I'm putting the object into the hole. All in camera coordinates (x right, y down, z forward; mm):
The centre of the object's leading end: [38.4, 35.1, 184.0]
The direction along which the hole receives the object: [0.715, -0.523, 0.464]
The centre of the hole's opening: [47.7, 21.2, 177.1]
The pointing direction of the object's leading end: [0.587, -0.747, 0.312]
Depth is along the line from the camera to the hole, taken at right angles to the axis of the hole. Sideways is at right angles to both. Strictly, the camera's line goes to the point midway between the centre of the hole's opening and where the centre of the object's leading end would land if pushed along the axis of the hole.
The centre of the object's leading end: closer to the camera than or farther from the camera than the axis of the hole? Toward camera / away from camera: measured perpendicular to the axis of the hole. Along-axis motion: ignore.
farther
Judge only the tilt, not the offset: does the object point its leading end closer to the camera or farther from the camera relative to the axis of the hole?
closer
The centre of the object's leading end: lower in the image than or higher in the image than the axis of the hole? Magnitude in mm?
lower, 1.4 mm
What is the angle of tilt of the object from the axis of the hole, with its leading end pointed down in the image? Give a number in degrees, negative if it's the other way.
-11
